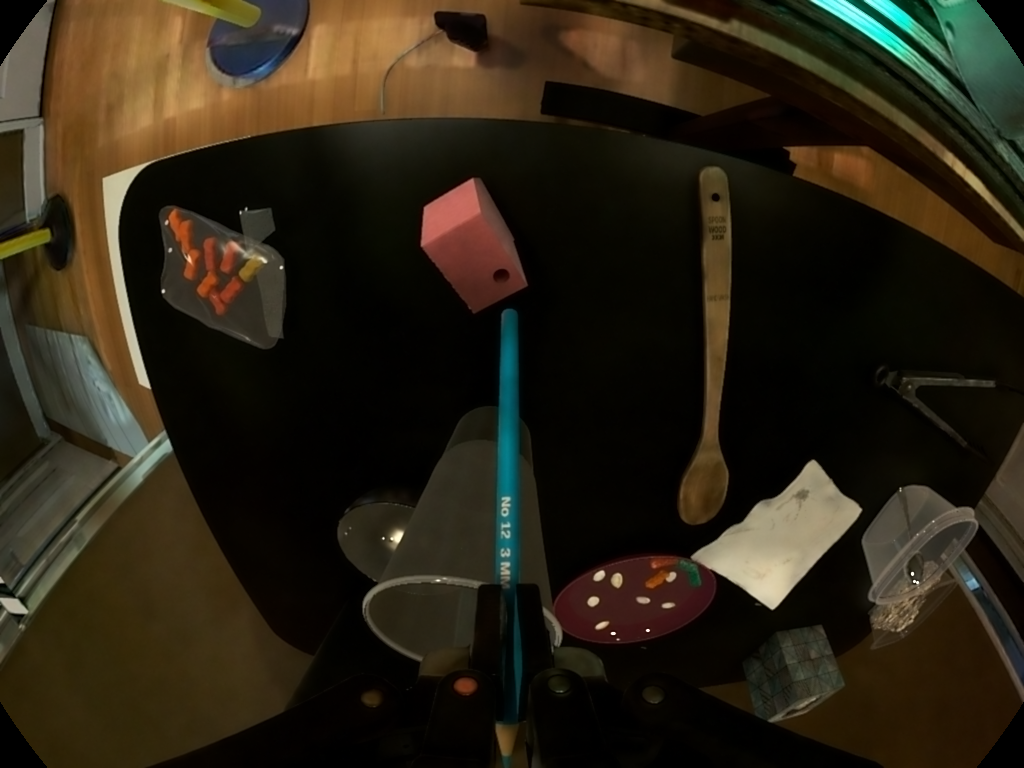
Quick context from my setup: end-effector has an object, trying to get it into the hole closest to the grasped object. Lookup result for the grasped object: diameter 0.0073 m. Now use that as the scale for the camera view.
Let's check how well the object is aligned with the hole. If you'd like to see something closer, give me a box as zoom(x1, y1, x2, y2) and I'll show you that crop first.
zoom(440, 260, 560, 380)
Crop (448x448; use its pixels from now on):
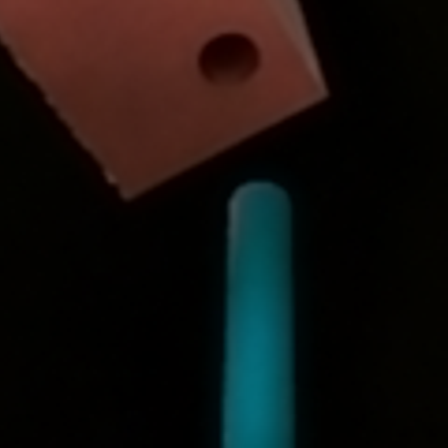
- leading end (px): [260, 200]
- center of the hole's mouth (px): [229, 59]
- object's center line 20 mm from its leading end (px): [259, 322]
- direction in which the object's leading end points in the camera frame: [0.00, -0.80, 0.60]
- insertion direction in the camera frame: [-0.15, -0.72, 0.68]
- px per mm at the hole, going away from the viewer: 6.1
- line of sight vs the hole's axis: 33 degrees
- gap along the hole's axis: 30.0 mm
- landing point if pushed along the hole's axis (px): [229, 70]
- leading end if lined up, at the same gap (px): [260, 189]
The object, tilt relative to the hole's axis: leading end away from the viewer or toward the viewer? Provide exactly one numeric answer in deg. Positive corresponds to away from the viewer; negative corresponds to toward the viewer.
-5
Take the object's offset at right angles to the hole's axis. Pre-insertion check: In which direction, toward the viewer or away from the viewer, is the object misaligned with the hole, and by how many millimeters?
Away from the viewer, 1.6 mm
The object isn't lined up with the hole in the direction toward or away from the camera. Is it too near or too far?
Too far
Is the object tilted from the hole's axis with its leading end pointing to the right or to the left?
right
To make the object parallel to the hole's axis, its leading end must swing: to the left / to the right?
left
